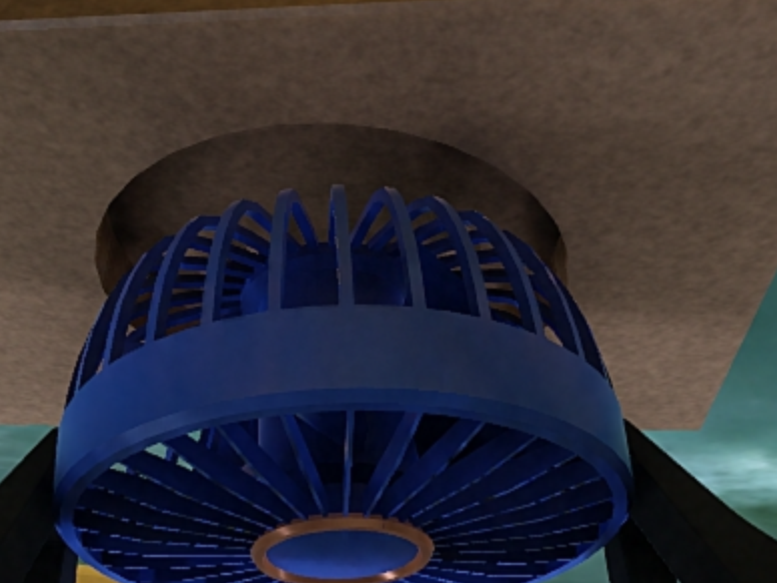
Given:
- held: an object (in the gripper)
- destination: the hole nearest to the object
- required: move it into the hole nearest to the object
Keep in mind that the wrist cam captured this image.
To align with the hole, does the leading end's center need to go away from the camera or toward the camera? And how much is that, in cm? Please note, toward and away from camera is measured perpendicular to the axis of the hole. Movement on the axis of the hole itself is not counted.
Away, 0.50 cm
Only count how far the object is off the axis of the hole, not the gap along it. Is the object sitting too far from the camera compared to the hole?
No
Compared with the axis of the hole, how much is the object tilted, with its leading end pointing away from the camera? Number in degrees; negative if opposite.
0.5
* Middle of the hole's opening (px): x=328, y=286
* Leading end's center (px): x=331, y=291
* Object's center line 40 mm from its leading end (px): x=340, y=508
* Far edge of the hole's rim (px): x=322, y=397
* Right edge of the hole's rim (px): x=563, y=299
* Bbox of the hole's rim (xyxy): [95, 123, 567, 397]
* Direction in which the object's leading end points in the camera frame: [-0.01, -0.84, 0.54]
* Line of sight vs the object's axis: 55.4 degrees
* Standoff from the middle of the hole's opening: 0.44 cm
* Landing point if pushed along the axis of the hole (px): x=332, y=270
